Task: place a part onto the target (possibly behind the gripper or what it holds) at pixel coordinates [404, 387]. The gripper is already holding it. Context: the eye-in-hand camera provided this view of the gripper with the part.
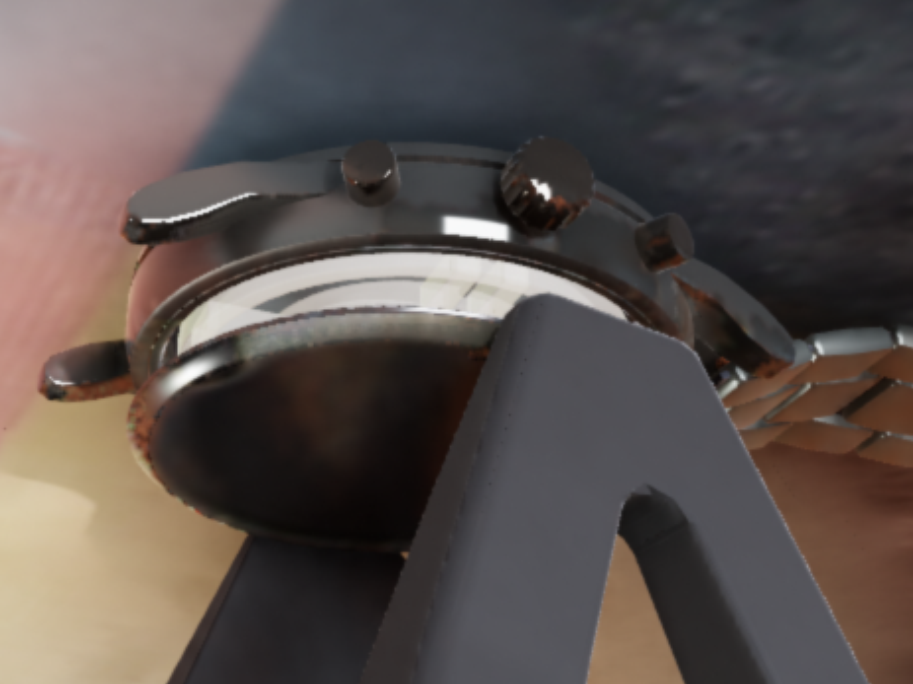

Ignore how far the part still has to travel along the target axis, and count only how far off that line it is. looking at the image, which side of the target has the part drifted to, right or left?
left
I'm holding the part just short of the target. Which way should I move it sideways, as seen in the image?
Right.
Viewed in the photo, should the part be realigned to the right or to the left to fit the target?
Right
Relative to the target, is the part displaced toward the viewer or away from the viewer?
Toward the viewer
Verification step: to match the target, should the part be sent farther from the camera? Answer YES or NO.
YES
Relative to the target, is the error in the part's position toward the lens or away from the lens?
Toward the lens
